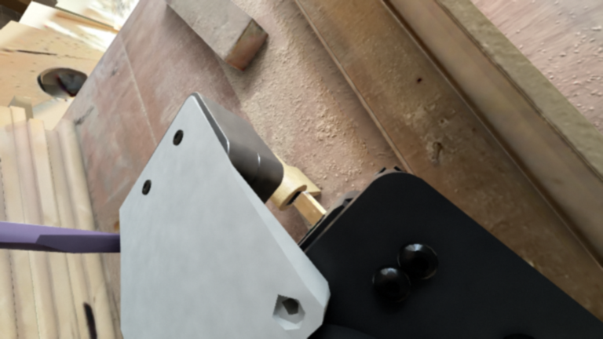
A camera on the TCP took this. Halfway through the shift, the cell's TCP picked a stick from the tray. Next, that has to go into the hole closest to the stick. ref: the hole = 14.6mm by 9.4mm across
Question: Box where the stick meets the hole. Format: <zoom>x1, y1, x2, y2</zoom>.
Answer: <zoom>240, 150, 340, 250</zoom>
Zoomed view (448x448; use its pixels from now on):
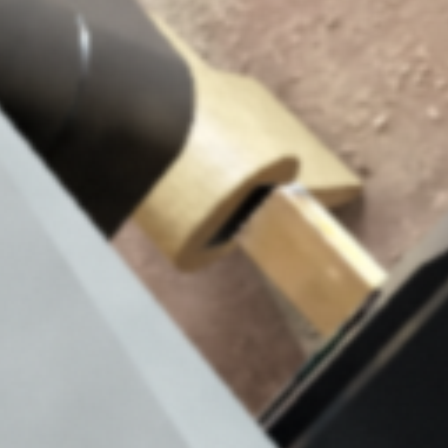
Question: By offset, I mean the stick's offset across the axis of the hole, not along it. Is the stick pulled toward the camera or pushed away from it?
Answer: pulled
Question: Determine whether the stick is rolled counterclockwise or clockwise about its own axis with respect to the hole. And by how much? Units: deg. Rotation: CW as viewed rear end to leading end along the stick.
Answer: counterclockwise, 6°
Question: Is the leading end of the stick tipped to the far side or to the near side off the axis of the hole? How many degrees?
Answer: 0°
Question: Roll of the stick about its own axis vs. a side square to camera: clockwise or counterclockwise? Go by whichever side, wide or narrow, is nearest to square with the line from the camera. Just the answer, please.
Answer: counterclockwise
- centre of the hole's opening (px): (241, 215)
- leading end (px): (263, 208)
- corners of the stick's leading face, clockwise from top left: (274, 183), (295, 178), (253, 231), (230, 238)
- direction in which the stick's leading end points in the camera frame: [-0.67, -0.66, 0.34]
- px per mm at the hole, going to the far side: 1.5
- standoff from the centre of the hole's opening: 4.6 mm
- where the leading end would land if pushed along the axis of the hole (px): (244, 188)
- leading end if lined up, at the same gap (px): (258, 234)
